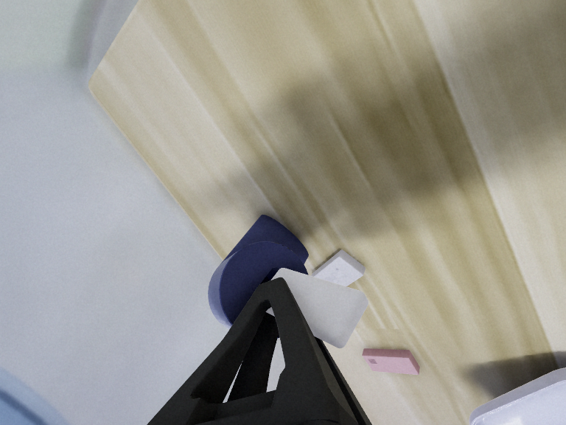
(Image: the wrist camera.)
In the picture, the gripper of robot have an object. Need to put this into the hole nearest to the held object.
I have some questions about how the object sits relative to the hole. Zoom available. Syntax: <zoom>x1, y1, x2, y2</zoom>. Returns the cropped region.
<zoom>220, 200, 400, 380</zoom>
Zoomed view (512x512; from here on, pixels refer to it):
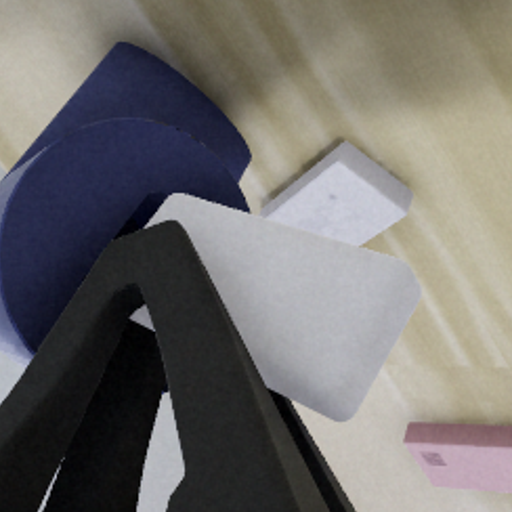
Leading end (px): (143, 248)
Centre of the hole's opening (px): (135, 251)
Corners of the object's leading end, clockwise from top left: (170, 186), (190, 214), (115, 313), (92, 286)
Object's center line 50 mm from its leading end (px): (367, 337)
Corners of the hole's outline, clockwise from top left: (155, 184), (191, 217), (114, 323), (74, 288)
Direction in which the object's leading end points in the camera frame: [-0.66, -0.06, 0.75]
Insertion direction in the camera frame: [-0.35, 0.27, 0.90]
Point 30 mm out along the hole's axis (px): (192, 242)
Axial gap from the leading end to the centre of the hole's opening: 6 mm
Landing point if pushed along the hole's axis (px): (133, 250)
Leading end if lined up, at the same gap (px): (145, 250)
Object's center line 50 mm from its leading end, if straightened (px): (262, 229)
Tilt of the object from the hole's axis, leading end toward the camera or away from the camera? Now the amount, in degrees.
Toward, 19.9°
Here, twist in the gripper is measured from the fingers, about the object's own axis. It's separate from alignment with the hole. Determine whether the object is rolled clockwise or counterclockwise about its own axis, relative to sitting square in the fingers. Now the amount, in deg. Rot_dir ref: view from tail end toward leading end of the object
Clockwise, 0.9°
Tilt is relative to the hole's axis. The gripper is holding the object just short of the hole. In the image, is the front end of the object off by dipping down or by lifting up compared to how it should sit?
up
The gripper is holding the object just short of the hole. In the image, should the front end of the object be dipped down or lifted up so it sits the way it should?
down
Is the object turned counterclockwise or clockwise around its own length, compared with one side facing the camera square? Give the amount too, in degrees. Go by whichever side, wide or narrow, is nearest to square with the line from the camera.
Clockwise, 22.7°
